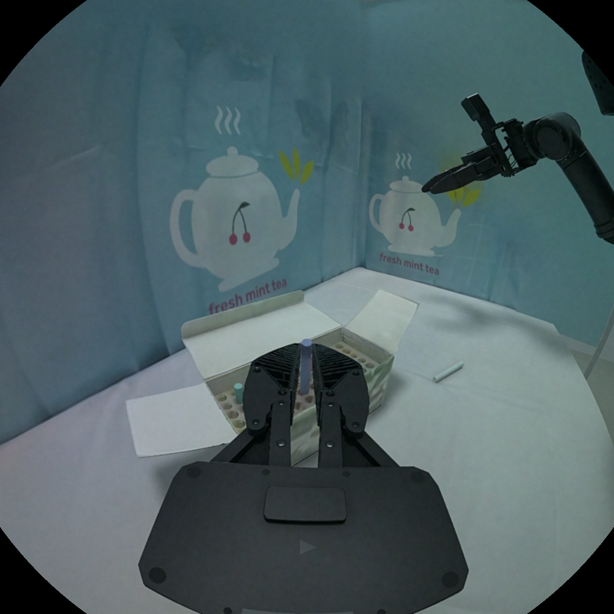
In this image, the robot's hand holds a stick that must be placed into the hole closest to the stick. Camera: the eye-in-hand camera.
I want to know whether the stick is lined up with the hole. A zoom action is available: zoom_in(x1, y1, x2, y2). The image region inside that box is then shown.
zoom_in(230, 330, 330, 430)
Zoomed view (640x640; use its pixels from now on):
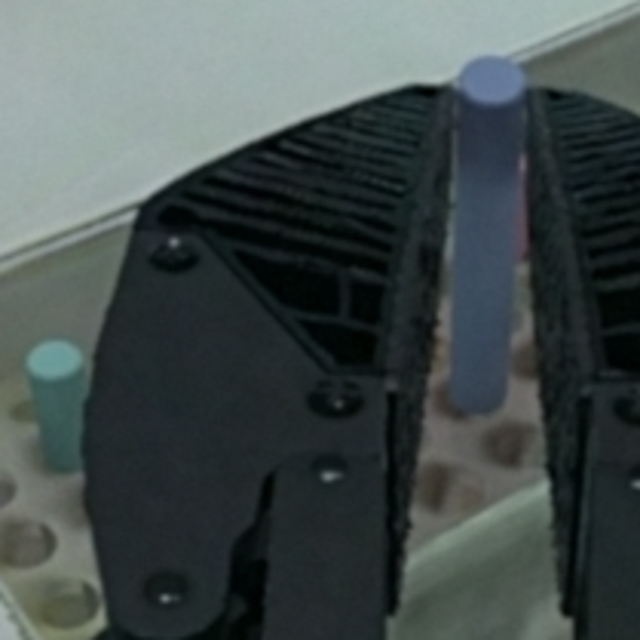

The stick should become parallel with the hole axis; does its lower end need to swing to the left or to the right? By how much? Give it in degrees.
0.6° right

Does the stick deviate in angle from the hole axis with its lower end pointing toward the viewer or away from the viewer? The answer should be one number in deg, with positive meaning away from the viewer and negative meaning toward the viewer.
+16.5

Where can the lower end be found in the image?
(478, 390)

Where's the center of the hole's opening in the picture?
(476, 399)

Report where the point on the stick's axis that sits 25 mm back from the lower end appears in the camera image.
(482, 298)

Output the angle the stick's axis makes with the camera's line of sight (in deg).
29.7

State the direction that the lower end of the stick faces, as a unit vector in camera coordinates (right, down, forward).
[-0.03, 0.74, 0.67]

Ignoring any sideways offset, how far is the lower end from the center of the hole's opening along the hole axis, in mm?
2 mm

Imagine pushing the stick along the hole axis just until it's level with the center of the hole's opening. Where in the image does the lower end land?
(478, 402)

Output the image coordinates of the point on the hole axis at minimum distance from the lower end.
(476, 387)
